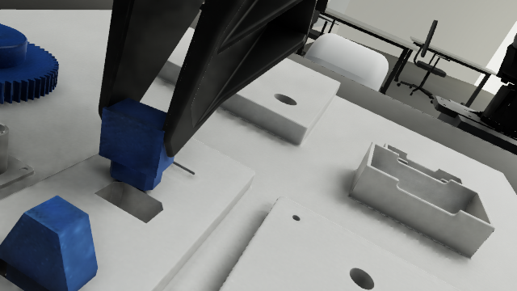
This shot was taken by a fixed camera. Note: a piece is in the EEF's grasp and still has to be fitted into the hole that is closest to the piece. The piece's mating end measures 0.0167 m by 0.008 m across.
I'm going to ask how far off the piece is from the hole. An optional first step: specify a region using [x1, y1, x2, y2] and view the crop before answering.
[40, 80, 210, 250]
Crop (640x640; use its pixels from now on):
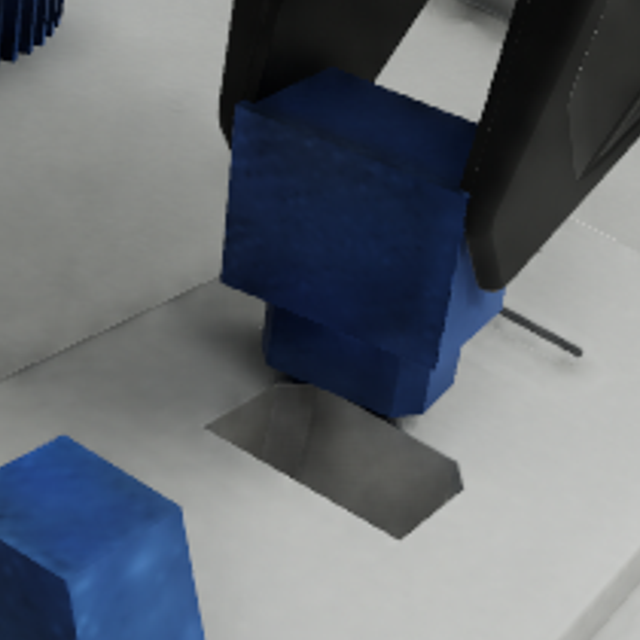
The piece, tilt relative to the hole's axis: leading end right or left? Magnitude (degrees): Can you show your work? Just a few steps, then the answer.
Leading end at [352, 371]
20 mm back along its center line: [380, 184]
If it were straight, that would be at [396, 186]
The difference has a component of 15.6 px left
At about 12.29 px/mm, that's 15.6 / 12.29 = 1.3 mm
Its top leans asin(1.3 / 20) = 4° that way, so its leading end points right
=> 4 deg right
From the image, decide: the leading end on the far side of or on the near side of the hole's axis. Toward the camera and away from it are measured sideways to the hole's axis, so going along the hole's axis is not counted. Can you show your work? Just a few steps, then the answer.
Leading end at [352, 371], hole at [345, 450]
Gap along the axis ≈ 1.6 mm
Pushed straight in, it lands at [349, 385]
Its miss has a component of 65.4 px to the far side
Scale that way ≈ 7.05 px/mm
Offset = 65.4 / 7.05 = 9.3 mm
=> Far side
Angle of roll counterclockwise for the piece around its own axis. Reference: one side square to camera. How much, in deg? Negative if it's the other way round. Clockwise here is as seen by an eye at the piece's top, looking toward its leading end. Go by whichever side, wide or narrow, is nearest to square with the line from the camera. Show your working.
Across its leading end, its midline runs from [272, 337] to [433, 405]
Square to the camera, that would run from [256, 360] to [444, 381]
So it's rolled about 27° clockwise
=> -27
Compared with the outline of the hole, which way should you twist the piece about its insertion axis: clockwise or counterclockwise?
Twist it clockwise.
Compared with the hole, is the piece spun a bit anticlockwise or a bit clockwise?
anticlockwise
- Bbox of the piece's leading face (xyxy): [263, 322, 452, 417]
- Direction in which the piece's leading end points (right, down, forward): [-0.28, 0.84, 0.47]
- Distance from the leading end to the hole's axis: 9.3 mm
